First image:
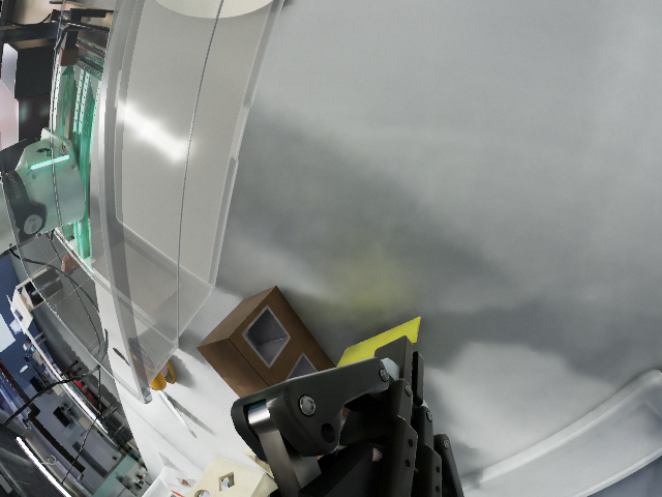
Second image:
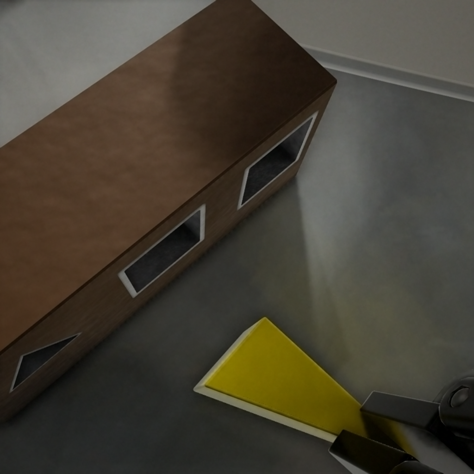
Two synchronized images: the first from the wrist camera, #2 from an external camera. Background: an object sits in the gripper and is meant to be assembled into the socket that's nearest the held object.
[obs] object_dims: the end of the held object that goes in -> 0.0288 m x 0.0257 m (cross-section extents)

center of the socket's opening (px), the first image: (305, 381)
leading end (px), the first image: (349, 373)
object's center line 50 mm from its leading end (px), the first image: (414, 350)
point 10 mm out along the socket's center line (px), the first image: (315, 380)
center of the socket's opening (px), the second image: (166, 254)
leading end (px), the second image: (226, 354)
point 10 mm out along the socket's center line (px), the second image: (188, 278)
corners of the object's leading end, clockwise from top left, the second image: (244, 330), (265, 315), (204, 385), (192, 389)
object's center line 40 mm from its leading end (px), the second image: (327, 450)
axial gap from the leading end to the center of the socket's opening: 0.033 m
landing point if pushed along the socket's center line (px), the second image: (153, 272)
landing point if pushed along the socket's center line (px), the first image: (313, 379)

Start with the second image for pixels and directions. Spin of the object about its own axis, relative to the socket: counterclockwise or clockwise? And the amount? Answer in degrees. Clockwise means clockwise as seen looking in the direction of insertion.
clockwise, 5.9°

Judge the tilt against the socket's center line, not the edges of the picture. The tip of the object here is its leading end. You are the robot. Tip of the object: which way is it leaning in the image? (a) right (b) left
b

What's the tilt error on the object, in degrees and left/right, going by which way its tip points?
4.6° left

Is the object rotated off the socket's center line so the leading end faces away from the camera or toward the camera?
toward

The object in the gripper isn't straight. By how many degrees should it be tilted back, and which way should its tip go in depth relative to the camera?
4.6°, tip away from the camera

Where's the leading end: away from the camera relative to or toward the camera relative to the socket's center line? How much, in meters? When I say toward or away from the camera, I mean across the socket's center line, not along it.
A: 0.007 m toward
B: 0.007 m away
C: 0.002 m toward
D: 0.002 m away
B

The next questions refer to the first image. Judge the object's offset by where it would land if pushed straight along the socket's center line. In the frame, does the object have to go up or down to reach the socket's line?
It has to go down in the frame.

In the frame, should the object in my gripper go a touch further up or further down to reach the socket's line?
down

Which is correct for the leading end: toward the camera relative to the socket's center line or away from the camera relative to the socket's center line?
away

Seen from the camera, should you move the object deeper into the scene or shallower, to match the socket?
Shallower
